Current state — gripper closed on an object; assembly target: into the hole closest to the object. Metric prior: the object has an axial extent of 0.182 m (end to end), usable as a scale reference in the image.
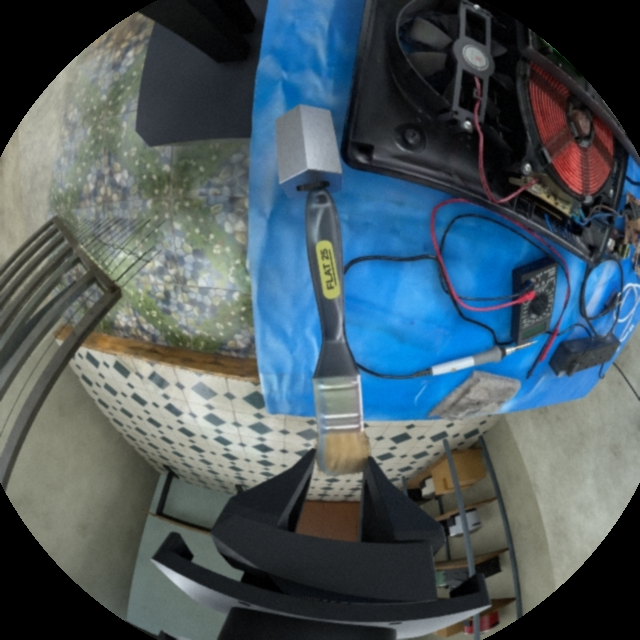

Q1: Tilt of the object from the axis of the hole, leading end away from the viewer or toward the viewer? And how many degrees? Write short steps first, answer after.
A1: If it were straight, the object would be seen about 62° from end-on
It's seen about 57° from end-on
Its rear end leans 62 - 57 = 5° toward the viewer, so its leading end points away from the viewer
So: 5° away

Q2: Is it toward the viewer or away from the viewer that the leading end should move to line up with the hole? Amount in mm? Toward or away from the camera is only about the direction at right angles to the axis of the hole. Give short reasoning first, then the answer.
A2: Leading end at (317, 186), hole at (312, 186)
Gap along the axis ≈ 0.6 mm
Pushed straight in, it lands at (317, 185)
Its miss has a component of 0.1 px away from the viewer
Scale that way ≈ 0.71 px/mm
Offset = 0.1 / 0.71 = 0.1 mm
So: 0.1 mm toward

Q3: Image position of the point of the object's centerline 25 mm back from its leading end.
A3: (321, 221)

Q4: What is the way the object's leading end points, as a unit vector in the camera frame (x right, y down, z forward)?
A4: [-0.10, -0.99, 0.04]

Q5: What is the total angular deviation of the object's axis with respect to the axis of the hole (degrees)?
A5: 5
